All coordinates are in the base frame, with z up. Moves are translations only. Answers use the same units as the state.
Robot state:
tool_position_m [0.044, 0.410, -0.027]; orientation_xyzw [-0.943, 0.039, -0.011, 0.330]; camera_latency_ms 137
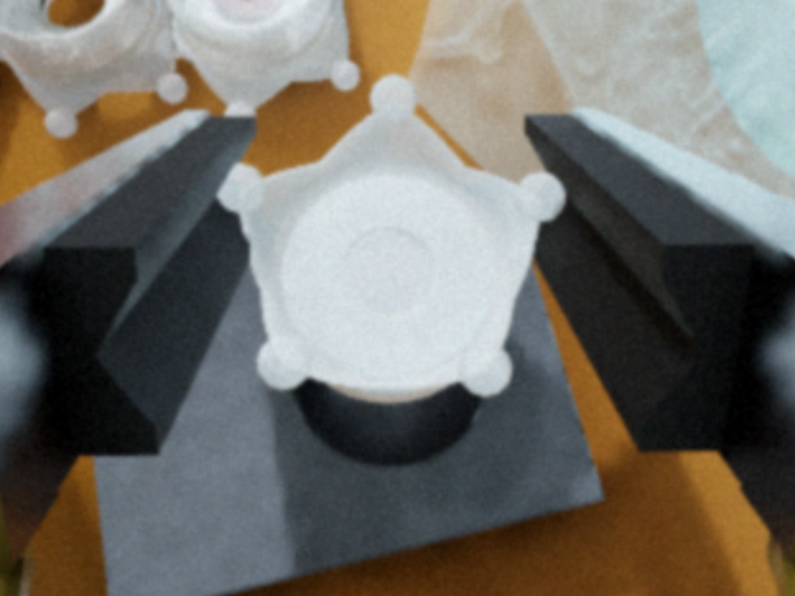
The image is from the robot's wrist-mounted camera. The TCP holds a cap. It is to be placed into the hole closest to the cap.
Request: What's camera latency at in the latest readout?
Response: 137 ms
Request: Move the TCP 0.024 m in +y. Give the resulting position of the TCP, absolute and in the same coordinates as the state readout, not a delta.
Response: [0.044, 0.434, -0.027]
